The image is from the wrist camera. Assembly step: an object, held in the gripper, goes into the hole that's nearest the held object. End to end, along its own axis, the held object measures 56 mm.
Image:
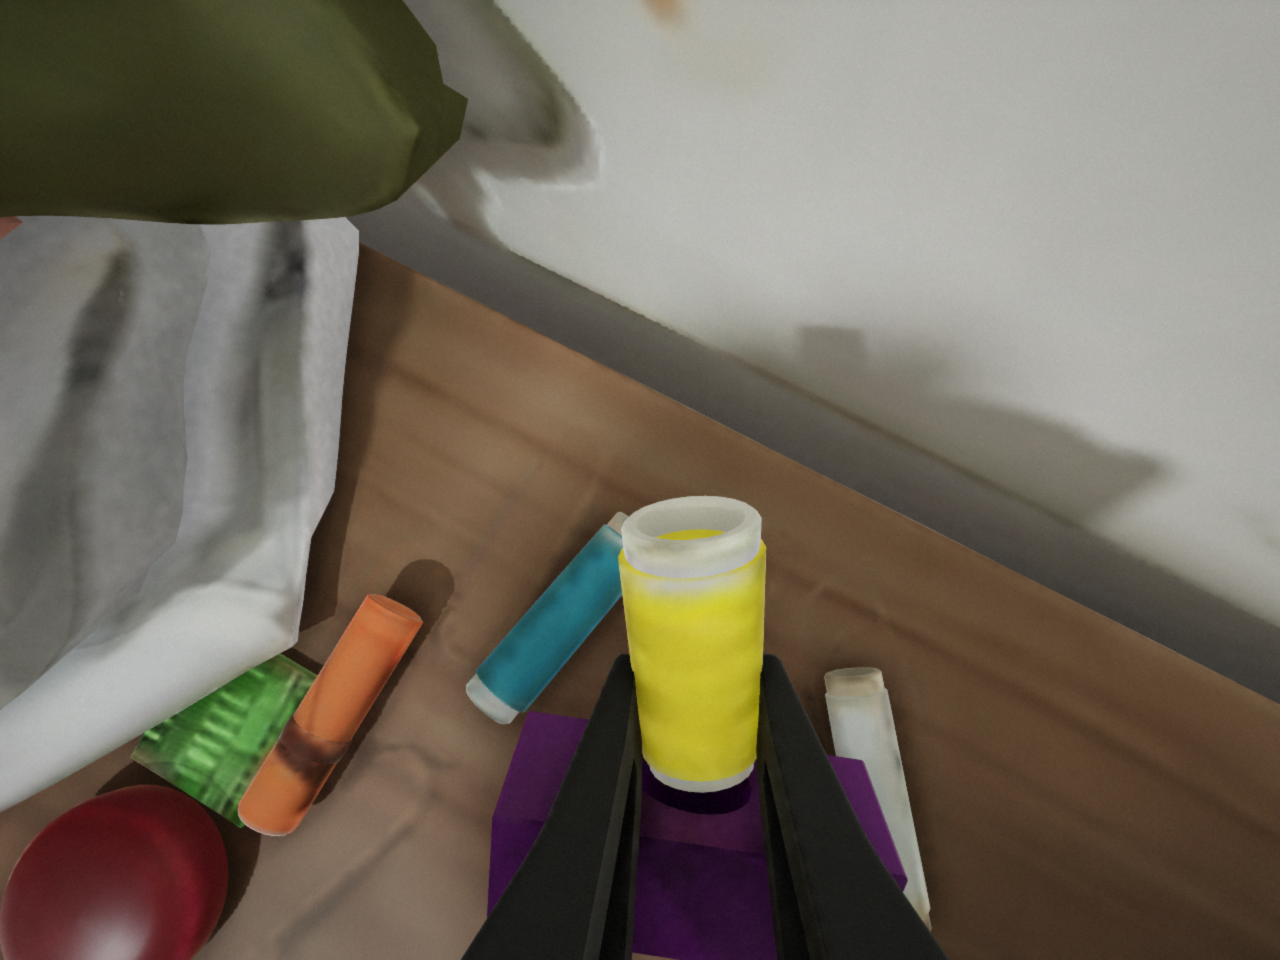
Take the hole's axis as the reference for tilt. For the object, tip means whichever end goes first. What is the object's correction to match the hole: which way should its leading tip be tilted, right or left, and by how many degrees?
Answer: Left, 9.2 degrees
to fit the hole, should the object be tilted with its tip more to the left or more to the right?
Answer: left
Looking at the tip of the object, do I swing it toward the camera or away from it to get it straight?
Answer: Toward
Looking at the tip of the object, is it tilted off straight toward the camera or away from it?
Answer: Away
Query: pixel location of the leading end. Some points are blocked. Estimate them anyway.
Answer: (701, 765)
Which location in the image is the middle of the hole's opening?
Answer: (693, 781)
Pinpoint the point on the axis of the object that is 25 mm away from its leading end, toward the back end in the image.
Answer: (695, 673)
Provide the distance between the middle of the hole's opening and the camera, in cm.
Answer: 12.2 cm
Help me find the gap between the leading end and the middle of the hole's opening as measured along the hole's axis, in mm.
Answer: 4.3
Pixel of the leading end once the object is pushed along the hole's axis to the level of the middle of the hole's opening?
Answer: (697, 782)
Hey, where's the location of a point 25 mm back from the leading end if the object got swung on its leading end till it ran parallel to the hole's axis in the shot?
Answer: (725, 652)
